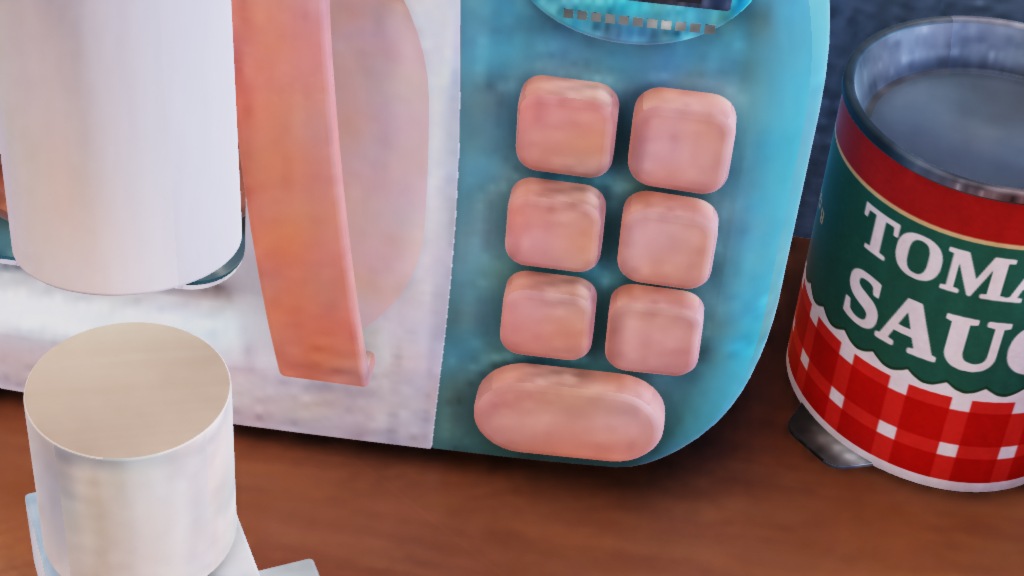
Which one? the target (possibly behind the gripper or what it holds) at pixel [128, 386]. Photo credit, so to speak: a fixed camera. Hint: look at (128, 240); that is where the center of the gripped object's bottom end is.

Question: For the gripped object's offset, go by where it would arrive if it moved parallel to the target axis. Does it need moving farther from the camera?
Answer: Yes.
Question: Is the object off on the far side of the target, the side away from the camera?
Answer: No
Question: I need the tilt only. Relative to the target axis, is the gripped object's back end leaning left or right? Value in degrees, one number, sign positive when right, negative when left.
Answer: 0
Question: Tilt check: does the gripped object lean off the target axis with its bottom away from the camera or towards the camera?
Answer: Towards
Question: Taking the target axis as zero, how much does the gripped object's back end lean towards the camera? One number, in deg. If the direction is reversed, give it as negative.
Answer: -10
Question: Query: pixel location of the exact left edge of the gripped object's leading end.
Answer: (12, 249)
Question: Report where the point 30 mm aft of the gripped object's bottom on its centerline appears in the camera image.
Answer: (110, 27)
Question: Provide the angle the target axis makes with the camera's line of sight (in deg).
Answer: 48 degrees
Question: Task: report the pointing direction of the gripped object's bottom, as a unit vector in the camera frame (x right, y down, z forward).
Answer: [-0.03, 0.87, 0.50]
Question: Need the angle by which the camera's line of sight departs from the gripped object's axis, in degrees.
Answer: 62 degrees
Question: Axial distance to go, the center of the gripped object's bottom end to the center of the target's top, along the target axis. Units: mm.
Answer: 30 mm
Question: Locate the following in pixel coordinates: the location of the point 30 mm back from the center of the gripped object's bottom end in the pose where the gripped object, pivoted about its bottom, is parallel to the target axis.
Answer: (112, 46)
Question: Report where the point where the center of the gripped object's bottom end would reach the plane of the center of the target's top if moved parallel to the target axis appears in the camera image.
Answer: (141, 405)
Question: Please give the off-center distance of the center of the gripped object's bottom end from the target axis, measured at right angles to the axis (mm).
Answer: 5 mm
